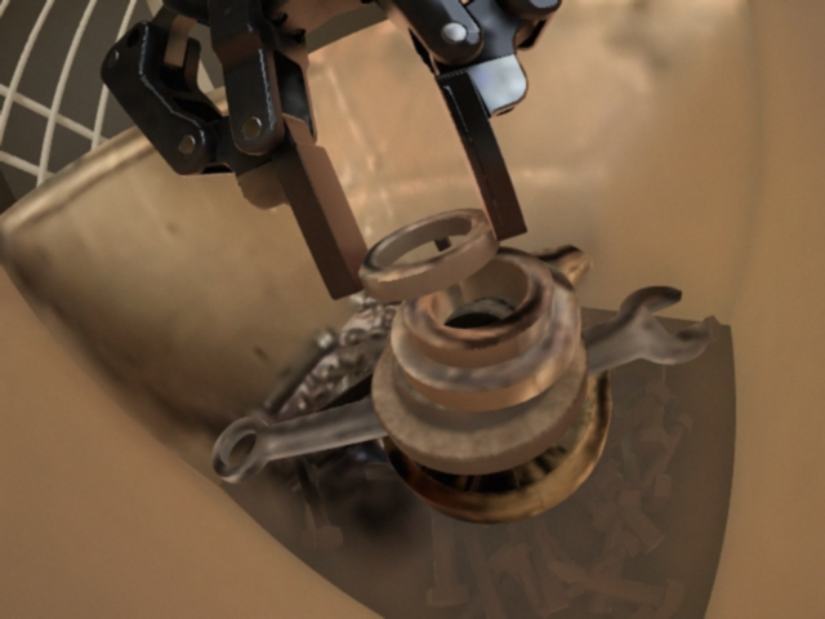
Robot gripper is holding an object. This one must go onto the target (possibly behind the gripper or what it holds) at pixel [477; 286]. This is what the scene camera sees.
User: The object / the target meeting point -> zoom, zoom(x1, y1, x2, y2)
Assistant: zoom(220, 50, 620, 450)
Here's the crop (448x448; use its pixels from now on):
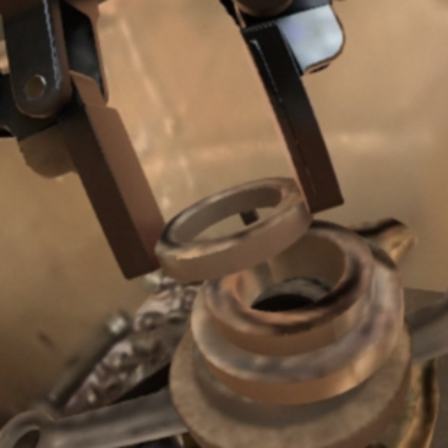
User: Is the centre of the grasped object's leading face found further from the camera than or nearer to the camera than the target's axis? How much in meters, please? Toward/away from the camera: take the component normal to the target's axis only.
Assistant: Further, 0.0126 m
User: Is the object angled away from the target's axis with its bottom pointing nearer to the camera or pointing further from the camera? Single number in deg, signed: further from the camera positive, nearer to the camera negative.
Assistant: -7.6
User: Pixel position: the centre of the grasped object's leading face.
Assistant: (235, 234)
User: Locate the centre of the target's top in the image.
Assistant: (287, 265)
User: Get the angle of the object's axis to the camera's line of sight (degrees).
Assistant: 68.3°
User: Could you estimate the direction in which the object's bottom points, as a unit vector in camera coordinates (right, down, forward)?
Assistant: [0.38, 0.80, 0.47]
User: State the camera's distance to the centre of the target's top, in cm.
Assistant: 8.2 cm
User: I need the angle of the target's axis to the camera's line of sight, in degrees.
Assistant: 54.2°
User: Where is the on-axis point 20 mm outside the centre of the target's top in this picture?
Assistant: (261, 175)
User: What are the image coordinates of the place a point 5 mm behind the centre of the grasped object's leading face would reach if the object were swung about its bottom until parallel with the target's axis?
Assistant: (229, 215)
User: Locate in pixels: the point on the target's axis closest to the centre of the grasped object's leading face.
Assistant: (284, 252)
